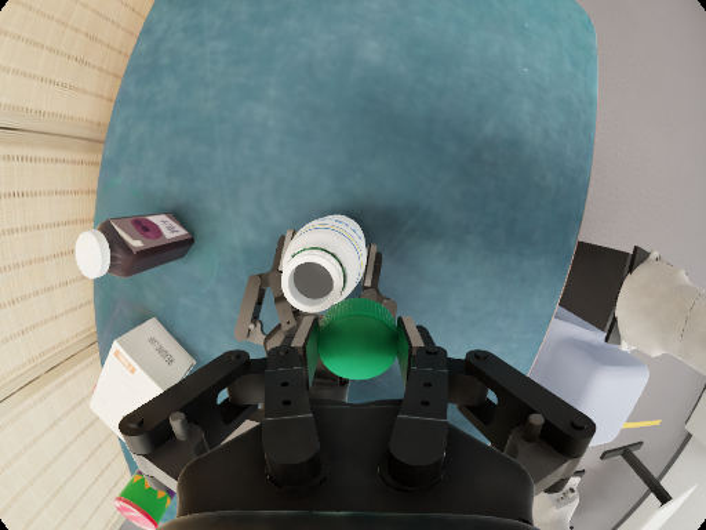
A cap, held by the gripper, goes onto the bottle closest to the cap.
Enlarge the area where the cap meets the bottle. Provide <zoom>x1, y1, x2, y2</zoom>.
<zoom>260, 140, 520, 400</zoom>
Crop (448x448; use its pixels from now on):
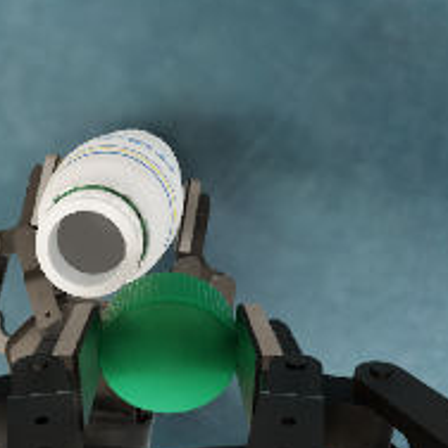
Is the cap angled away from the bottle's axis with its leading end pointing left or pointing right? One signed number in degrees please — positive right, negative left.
-2
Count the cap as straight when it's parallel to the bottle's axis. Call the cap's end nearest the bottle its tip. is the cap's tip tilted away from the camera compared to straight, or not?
no
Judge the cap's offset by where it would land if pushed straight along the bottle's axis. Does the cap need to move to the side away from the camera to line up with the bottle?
No
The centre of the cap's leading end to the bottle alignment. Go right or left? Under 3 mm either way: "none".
left
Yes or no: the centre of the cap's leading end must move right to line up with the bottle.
no
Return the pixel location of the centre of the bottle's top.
(86, 249)
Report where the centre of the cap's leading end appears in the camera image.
(168, 331)
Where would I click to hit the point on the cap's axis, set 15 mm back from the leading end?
(168, 357)
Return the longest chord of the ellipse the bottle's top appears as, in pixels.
105 px
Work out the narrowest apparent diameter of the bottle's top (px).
99 px
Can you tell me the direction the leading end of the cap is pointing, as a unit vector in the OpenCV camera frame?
[0.02, -0.31, 0.95]
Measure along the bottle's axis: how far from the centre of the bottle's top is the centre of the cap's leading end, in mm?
Hard to tell from this far: roughly 3 to 21 mm. A closer look would settle it.
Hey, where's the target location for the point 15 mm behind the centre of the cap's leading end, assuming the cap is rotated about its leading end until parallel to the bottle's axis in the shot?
(168, 352)
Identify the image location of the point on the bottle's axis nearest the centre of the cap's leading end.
(80, 258)
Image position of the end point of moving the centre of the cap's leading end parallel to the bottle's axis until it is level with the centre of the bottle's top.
(168, 318)
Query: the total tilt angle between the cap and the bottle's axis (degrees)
7 degrees
